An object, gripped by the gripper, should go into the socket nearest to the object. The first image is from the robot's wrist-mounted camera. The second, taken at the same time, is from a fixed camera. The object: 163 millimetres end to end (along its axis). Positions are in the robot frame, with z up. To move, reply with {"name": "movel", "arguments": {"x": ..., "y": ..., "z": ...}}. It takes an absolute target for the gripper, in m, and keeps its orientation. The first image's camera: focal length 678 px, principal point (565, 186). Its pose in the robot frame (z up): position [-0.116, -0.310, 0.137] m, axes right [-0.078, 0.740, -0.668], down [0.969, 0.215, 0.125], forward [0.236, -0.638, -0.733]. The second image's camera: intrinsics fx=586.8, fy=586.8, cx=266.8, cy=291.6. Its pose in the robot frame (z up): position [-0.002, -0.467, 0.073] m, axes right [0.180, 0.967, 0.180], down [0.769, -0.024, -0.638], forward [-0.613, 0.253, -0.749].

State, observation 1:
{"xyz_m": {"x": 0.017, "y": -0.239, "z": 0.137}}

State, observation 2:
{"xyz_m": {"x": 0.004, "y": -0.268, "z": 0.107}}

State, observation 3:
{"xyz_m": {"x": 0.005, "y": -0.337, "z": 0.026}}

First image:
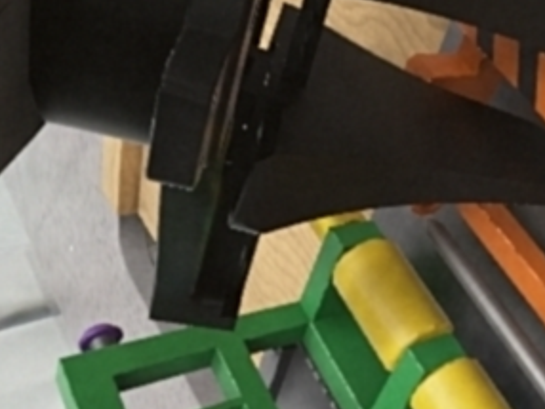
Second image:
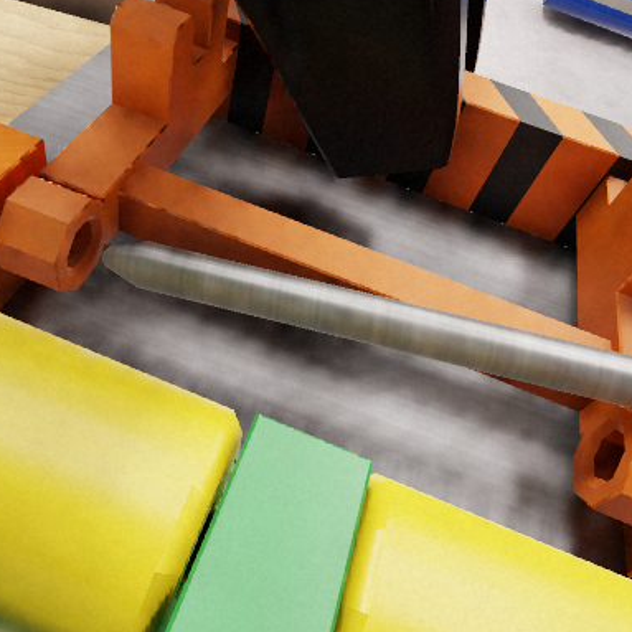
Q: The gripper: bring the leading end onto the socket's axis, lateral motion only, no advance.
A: {"name": "movel", "arguments": {"x": 0.003, "y": -0.336, "z": 0.023}}
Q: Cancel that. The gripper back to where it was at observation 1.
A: {"name": "movel", "arguments": {"x": 0.017, "y": -0.239, "z": 0.137}}
